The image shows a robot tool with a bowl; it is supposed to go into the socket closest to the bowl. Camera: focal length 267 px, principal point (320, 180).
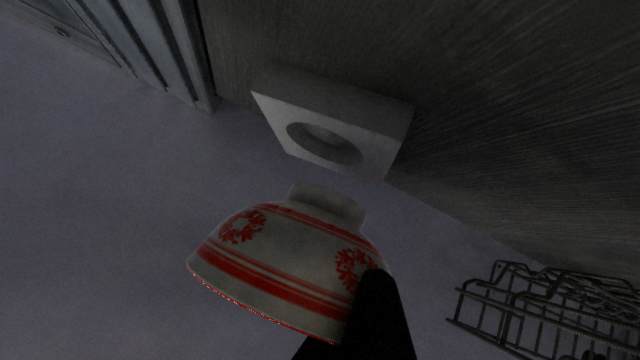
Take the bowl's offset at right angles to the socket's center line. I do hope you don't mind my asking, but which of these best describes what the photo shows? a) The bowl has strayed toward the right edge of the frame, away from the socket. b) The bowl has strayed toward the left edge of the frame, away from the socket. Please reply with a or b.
a
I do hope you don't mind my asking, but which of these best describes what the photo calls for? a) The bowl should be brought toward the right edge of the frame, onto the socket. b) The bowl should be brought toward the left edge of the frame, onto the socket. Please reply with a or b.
b
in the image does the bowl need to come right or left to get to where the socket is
left
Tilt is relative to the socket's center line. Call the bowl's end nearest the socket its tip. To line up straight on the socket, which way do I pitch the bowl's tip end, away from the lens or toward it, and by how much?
Toward the lens, 4.2°
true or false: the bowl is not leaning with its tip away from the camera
false
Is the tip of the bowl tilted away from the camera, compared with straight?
Yes
